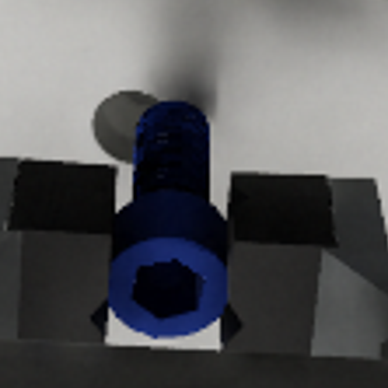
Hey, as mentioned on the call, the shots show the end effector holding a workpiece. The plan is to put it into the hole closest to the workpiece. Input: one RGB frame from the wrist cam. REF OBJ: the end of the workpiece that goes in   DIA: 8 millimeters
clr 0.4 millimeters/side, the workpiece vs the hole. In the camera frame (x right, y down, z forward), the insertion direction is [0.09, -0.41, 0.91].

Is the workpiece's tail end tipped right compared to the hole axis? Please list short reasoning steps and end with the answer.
Leading end at (172, 128)
20 mm back along its center line: (169, 238)
If it were straight, that would be at (144, 220)
The difference has a component of 29.2 px right
At about 9.99 px/mm, that's 29.2 / 9.99 = 2.9 mm
Its tail end leans asin(2.9 / 20) = 8° that way, so its leading end points left
So: Yes
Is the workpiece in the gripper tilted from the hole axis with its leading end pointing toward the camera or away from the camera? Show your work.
If it were straight, the workpiece would be seen about 29° from end-on
It's seen about 33° from end-on
Its tail end leans 33 - 29 = 4° away from the camera, so its leading end points toward the camera
So: Toward
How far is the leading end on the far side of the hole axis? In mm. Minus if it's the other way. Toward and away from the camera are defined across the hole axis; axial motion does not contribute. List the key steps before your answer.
Leading end at (172, 128), hole at (132, 127)
Gap along the axis ≈ 2.5 mm
Pushed straight in, it lands at (176, 117)
Its miss has a component of 22.8 px toward the camera
Scale that way ≈ 7.93 px/mm
Offset = 22.8 / 7.93 = 2.9 mm
So: -2.9
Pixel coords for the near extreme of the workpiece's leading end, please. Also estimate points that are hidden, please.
(183, 98)
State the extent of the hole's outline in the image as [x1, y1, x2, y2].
[92, 91, 173, 163]
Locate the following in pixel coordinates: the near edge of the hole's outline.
(143, 93)
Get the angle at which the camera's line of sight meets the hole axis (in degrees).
29°
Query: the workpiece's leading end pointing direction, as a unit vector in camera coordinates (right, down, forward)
[-0.03, -0.50, 0.87]
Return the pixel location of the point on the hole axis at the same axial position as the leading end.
(129, 138)
